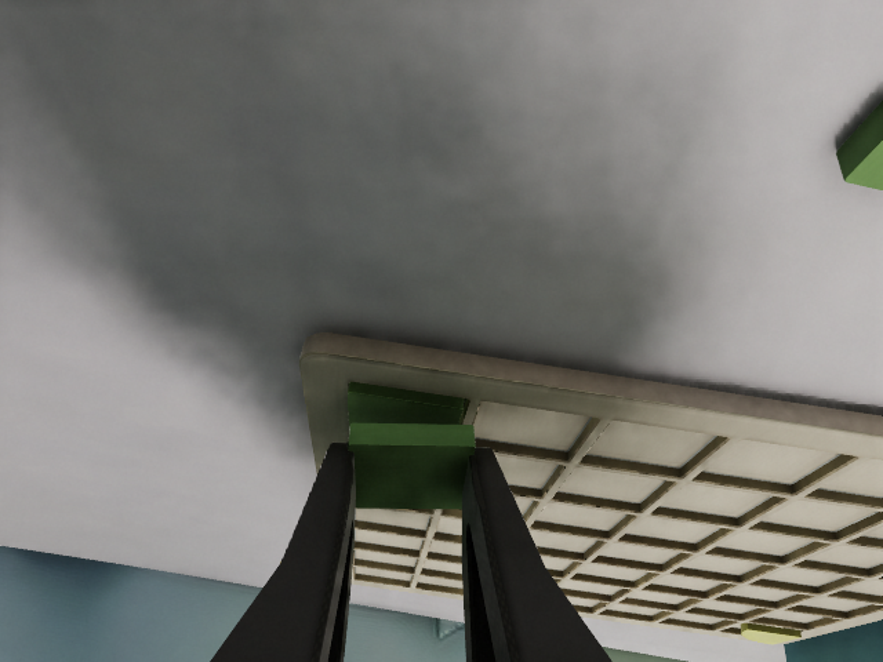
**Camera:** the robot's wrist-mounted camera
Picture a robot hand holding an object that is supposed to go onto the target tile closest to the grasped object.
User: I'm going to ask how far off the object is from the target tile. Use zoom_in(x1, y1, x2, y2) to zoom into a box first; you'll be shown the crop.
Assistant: zoom_in(230, 250, 540, 560)
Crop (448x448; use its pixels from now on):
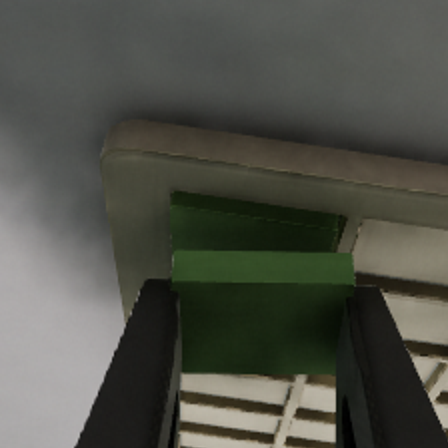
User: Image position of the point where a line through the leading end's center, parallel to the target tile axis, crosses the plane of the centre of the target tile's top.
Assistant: (270, 242)
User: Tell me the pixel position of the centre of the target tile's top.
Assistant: (249, 253)
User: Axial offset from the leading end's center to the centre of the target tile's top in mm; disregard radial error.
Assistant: 9.7 mm
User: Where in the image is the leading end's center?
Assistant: (261, 300)
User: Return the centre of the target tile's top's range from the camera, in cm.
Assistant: 15.4 cm
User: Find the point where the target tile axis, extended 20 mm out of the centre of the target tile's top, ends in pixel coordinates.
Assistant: (229, 376)
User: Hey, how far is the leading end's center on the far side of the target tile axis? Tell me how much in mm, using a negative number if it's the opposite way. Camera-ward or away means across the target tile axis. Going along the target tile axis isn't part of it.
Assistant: -5.3
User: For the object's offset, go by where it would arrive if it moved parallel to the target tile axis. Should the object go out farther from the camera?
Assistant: Yes
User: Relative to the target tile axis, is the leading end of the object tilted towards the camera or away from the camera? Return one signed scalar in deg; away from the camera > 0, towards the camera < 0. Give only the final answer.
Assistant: 11.8
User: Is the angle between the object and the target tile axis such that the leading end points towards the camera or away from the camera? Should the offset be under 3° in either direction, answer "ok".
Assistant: Away
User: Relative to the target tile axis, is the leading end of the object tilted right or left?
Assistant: Left
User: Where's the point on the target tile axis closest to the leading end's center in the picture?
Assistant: (239, 310)
